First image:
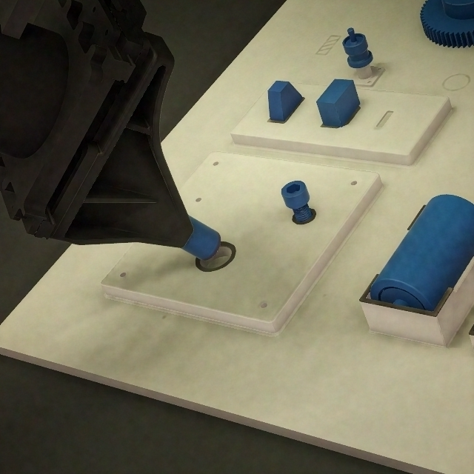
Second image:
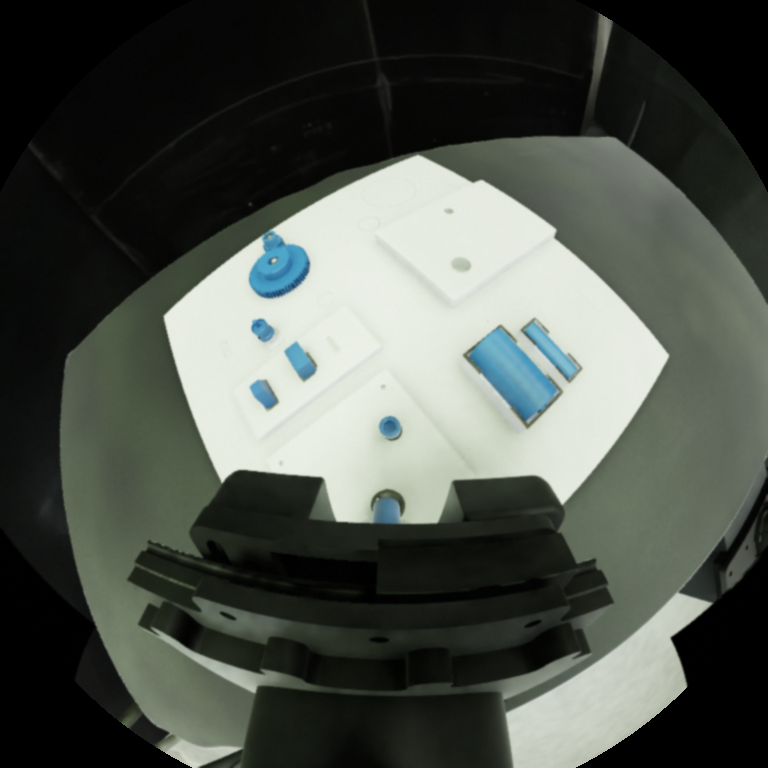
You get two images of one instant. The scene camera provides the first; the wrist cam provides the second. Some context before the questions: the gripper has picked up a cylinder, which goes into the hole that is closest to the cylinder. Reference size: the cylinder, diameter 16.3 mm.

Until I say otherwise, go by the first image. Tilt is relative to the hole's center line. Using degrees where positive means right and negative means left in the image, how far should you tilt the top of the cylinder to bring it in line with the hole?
27.4°

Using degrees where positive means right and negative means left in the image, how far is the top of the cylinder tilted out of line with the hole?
-27.4°

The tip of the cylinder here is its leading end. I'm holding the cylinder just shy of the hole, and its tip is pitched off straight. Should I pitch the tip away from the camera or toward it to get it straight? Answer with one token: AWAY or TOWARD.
TOWARD

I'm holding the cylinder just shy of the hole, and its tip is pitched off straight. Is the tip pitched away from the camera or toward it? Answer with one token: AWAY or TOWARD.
AWAY

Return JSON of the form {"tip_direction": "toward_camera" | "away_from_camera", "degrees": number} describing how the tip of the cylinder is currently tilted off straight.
{"tip_direction": "away_from_camera", "degrees": 7.5}
